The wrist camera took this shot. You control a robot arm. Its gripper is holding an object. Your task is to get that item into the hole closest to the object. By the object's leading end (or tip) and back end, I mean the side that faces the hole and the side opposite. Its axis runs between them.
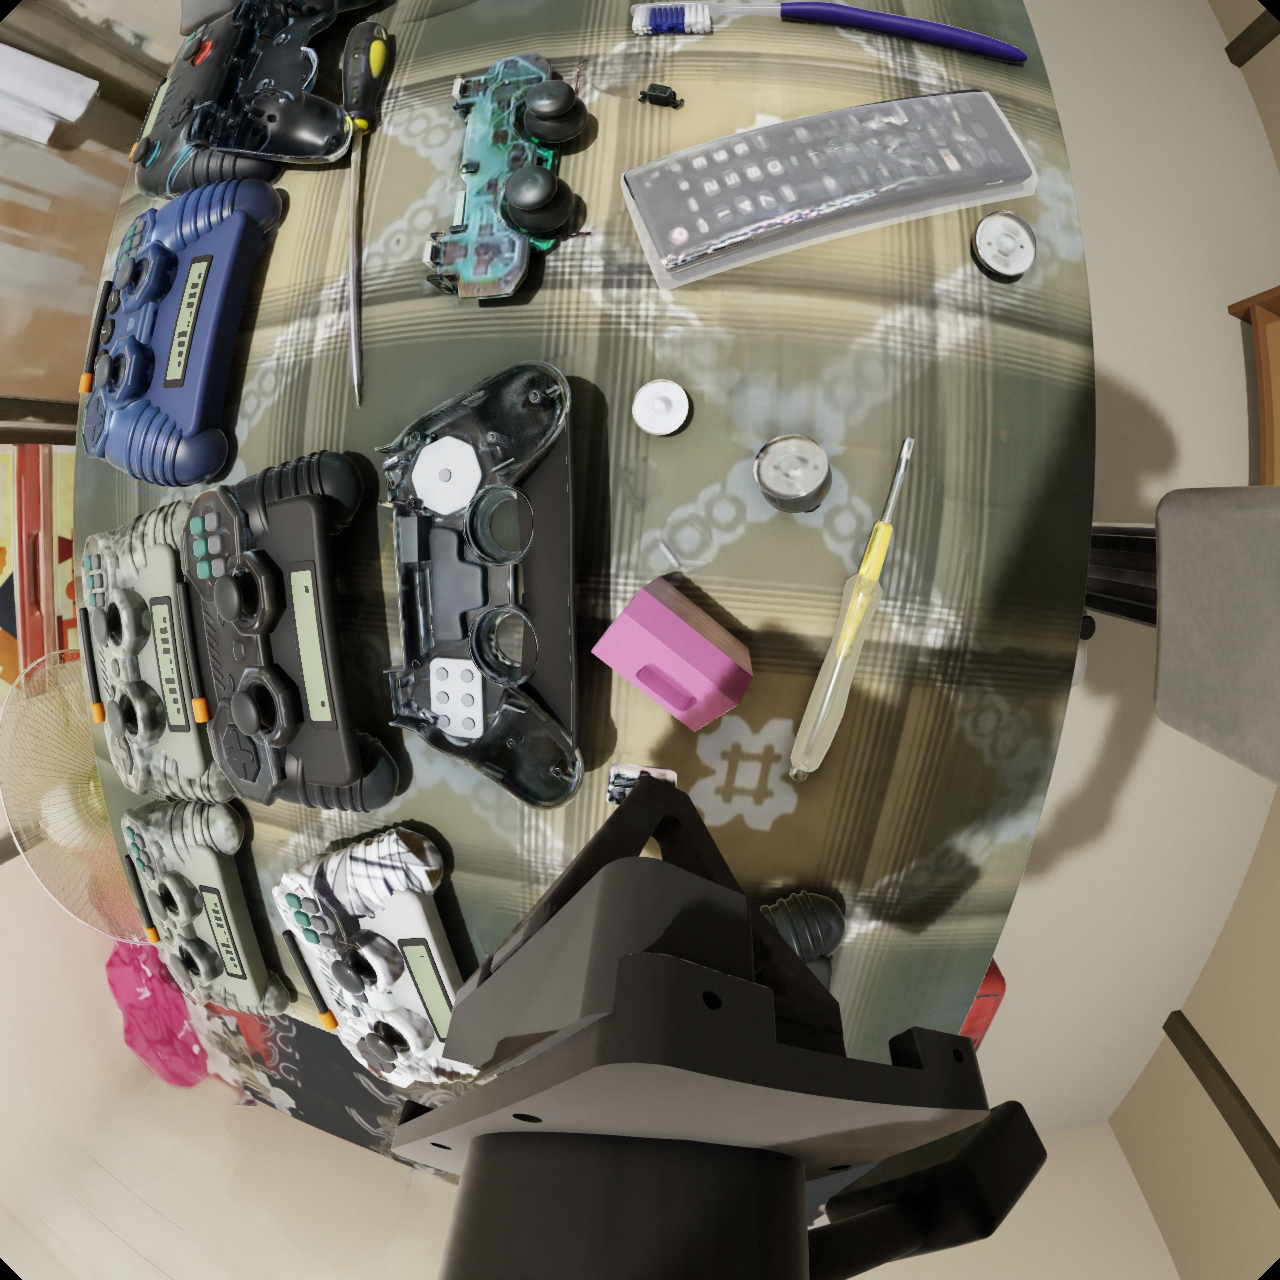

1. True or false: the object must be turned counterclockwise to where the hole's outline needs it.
False
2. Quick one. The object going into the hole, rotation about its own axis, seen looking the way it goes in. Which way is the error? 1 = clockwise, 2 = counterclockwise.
2
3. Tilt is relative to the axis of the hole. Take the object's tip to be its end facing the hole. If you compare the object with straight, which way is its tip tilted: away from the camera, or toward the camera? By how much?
Away from the camera, 15 degrees
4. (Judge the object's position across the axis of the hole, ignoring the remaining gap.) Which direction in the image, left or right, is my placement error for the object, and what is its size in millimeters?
Right, 7.6 mm
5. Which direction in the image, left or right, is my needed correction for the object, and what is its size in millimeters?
Left, 7.6 mm
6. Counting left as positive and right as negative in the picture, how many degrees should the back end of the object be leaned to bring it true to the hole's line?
23°
